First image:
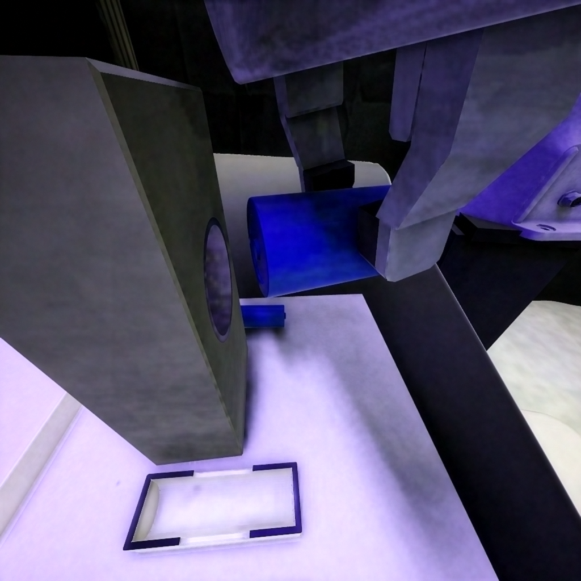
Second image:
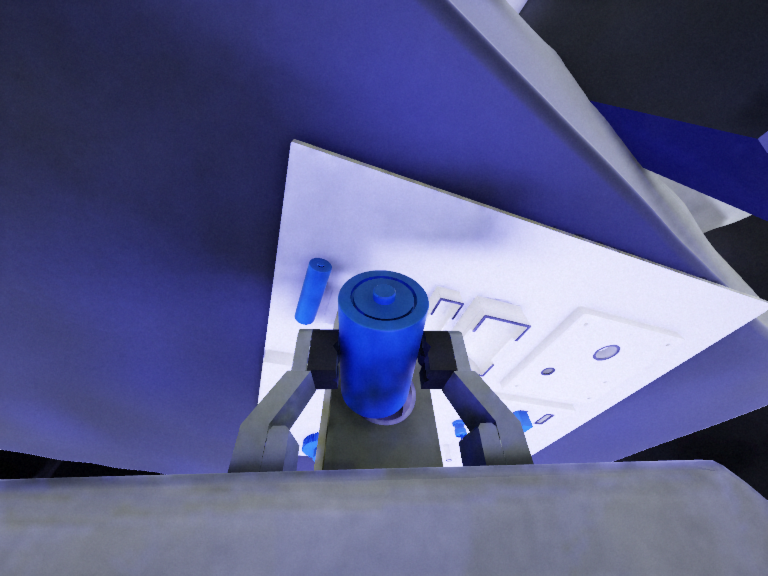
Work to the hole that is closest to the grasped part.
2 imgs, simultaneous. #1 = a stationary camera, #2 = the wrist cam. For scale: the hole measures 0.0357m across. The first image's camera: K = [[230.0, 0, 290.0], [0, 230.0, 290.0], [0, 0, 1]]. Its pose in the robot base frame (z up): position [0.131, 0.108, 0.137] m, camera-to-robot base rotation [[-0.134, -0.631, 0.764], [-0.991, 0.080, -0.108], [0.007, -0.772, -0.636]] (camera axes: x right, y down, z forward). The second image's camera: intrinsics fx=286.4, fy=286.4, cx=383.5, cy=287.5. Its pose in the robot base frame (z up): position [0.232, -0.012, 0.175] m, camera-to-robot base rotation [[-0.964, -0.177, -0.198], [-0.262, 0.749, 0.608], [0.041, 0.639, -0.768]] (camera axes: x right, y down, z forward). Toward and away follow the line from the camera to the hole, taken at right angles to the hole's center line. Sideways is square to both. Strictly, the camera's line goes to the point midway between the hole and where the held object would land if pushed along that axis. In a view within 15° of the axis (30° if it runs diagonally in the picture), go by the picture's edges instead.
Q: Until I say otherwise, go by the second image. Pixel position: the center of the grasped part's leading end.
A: [375, 385]
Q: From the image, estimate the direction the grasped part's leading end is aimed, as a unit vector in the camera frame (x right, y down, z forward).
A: [-0.08, 0.77, 0.63]
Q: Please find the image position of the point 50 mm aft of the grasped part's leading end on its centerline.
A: [382, 312]
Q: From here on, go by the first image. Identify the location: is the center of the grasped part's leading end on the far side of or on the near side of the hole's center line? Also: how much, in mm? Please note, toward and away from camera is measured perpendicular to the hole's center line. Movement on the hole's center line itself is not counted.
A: far side, 2 mm
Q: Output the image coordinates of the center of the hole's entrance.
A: [221, 281]
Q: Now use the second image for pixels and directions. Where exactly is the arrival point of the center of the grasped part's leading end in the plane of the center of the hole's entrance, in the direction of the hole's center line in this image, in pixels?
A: [368, 397]
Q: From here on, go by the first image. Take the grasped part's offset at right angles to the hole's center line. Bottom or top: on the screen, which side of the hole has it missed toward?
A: top
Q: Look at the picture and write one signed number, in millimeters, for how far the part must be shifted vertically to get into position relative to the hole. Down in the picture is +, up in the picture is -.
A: +10 mm
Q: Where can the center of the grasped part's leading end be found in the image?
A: [255, 250]
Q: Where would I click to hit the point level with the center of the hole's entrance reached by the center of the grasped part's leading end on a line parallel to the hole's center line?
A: [220, 252]
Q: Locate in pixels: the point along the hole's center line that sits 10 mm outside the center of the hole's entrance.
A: [251, 279]
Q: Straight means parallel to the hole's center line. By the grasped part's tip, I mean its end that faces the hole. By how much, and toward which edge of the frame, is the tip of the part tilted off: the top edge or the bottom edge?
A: 6° toward the bottom edge
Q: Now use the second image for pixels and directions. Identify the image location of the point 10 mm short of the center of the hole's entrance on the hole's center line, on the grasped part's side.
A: [386, 376]
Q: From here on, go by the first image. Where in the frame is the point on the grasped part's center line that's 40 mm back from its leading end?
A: [358, 235]
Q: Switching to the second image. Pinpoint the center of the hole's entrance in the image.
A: [381, 387]
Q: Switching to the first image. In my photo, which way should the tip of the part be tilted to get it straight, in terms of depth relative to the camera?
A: Away from the camera
